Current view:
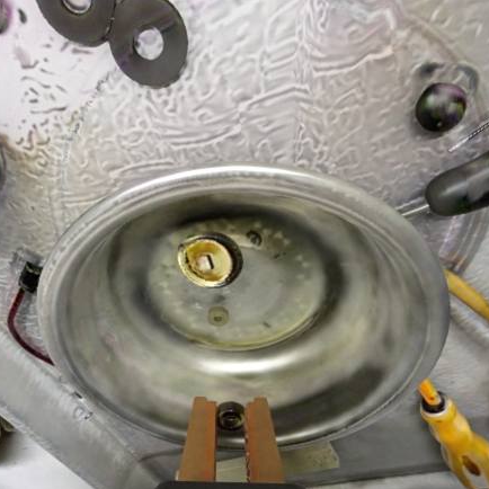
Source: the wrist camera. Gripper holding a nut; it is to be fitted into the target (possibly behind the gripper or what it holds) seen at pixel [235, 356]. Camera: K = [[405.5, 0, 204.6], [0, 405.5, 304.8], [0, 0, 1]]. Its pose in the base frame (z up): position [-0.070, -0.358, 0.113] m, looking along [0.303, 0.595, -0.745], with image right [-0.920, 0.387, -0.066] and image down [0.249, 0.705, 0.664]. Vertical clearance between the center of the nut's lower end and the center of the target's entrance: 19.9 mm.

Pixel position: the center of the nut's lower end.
(230, 411)
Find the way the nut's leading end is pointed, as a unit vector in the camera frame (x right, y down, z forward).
[0.05, -0.56, 0.83]
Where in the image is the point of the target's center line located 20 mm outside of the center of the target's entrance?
(234, 402)
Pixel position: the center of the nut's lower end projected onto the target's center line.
(234, 402)
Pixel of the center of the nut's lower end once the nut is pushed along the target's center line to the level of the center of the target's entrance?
(231, 365)
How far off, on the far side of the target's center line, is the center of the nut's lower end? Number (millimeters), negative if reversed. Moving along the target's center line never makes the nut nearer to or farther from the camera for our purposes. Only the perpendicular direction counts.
5.3
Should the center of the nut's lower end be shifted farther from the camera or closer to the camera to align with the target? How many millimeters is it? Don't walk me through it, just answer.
closer, 5.3 mm
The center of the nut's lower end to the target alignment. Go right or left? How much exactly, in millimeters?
right, 1.3 mm
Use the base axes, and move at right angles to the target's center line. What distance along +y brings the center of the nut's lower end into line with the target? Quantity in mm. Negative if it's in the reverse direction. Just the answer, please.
-4.5
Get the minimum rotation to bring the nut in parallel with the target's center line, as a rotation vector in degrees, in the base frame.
[-7, 4, 0]
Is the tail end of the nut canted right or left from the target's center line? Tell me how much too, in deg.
right, 1 degree
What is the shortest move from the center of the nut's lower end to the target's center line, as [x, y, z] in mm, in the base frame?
[-3.1, -4.5, 0.0]
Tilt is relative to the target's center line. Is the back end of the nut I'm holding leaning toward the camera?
Yes.
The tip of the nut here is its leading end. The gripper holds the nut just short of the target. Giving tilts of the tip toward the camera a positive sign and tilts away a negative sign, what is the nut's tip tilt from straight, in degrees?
-8°
